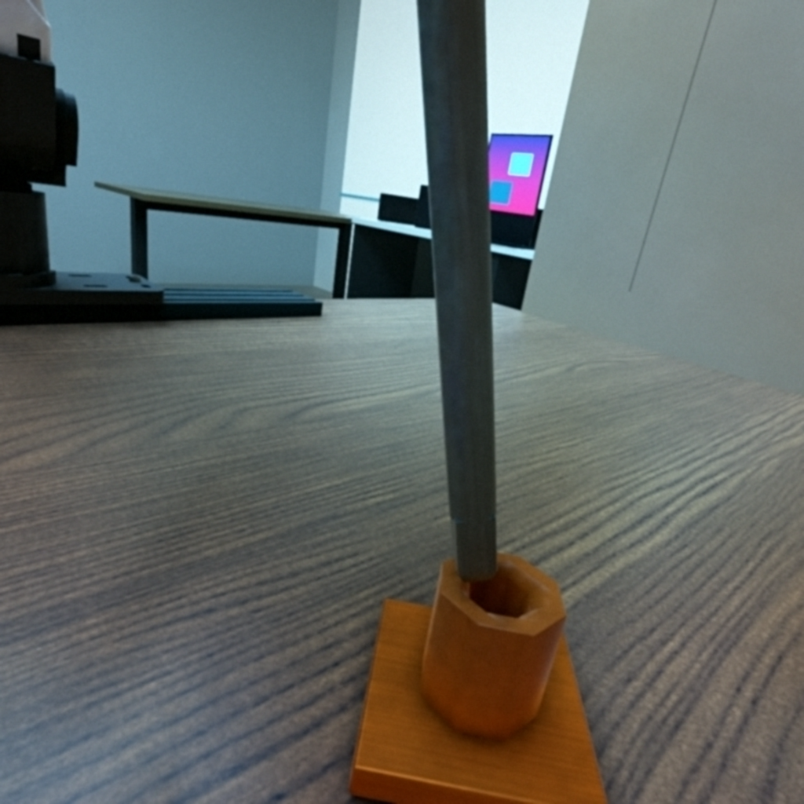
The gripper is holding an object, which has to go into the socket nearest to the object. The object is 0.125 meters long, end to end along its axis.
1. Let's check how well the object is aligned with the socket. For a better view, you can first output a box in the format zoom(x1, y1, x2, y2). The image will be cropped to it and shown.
zoom(320, 420, 570, 670)
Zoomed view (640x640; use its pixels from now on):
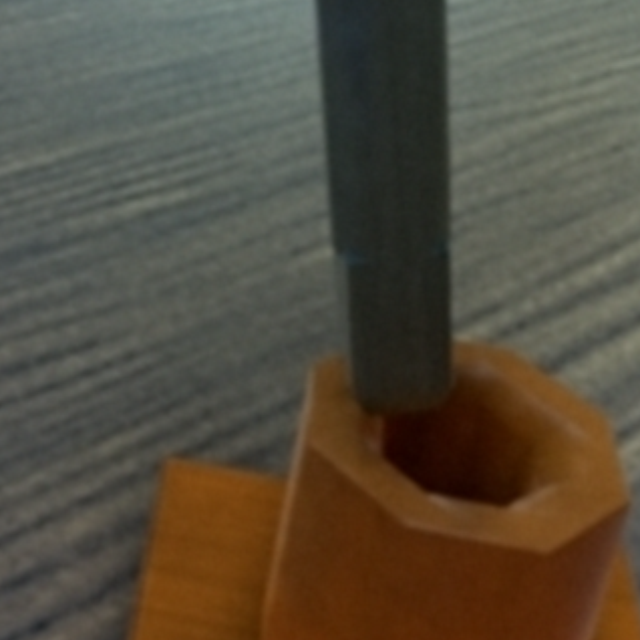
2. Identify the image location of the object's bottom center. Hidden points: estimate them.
(395, 389)
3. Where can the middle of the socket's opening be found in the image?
(464, 428)
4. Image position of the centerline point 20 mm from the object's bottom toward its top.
(387, 182)
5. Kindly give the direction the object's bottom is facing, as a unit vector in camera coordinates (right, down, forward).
[0.09, 0.91, 0.40]
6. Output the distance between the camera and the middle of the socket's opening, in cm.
12.6 cm
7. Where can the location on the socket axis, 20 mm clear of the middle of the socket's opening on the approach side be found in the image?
(516, 220)
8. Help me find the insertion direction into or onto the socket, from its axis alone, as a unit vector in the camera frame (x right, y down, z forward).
[-0.14, 0.93, 0.33]
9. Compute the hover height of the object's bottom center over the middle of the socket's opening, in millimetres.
3.5
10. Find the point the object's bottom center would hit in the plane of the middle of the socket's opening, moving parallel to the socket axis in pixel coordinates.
(388, 423)
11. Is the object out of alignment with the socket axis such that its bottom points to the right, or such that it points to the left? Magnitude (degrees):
11 degrees right
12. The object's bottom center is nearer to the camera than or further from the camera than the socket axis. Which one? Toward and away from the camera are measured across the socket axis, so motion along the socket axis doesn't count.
nearer
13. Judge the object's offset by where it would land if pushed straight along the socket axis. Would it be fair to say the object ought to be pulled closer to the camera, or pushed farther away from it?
pushed
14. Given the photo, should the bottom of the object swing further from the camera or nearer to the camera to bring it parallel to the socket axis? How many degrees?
8 degrees nearer
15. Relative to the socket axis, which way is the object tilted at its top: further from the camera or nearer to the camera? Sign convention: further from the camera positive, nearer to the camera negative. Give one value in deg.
-8
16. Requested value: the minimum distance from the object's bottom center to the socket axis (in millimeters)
6.6
